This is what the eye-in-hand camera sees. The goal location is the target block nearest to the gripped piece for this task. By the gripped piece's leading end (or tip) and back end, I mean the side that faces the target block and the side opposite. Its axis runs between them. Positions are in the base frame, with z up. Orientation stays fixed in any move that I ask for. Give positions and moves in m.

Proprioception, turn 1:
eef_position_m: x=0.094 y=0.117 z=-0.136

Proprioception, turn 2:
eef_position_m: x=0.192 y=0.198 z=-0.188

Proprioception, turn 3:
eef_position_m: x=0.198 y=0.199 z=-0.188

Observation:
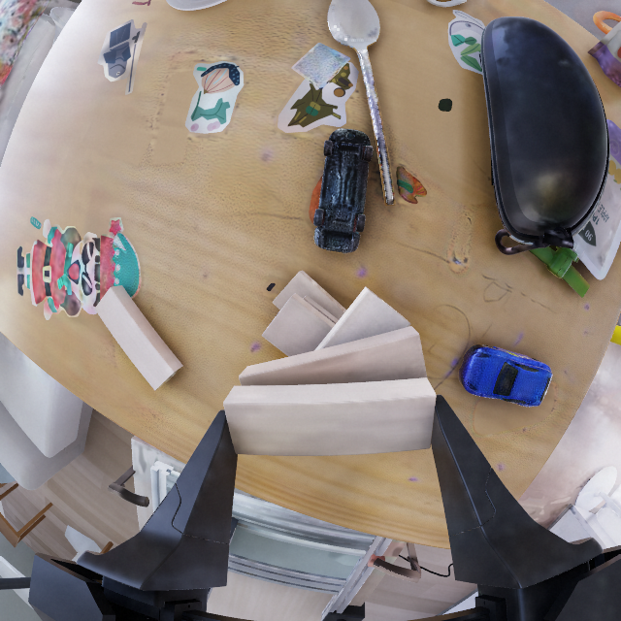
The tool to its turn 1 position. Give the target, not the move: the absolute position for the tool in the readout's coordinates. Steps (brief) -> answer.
Now at x=0.198 y=0.199 z=-0.188
Move by x=-0.104 y=-0.082 z=0.052
x: 0.198 - 0.104 = 0.094
y: 0.199 - 0.082 = 0.117
z: -0.188 + 0.052 = -0.136
Answer: x=0.094 y=0.117 z=-0.136
